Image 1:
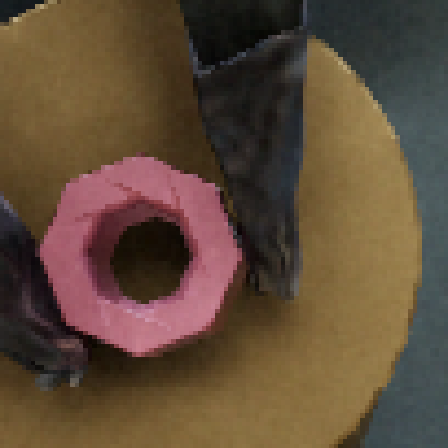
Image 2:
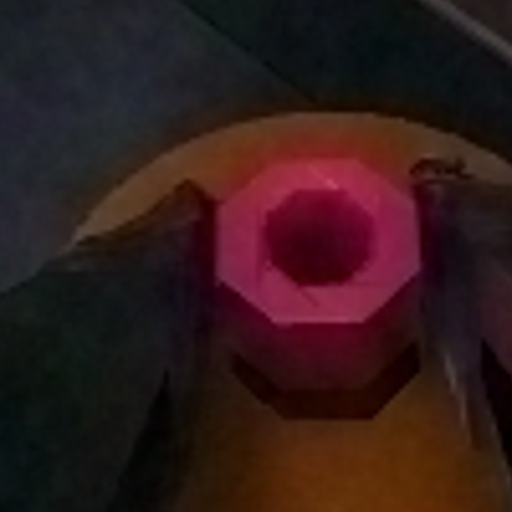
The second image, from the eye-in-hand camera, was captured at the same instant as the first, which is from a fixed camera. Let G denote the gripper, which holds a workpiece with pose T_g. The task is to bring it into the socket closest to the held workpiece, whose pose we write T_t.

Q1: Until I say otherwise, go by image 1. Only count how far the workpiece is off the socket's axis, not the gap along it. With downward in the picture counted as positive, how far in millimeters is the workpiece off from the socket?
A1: +1.5 mm

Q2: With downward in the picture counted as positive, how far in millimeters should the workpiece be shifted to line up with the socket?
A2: -1.5 mm

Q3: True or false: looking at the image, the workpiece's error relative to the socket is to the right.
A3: True

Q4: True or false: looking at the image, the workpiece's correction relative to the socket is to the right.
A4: False

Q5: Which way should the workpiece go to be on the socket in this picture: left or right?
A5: left
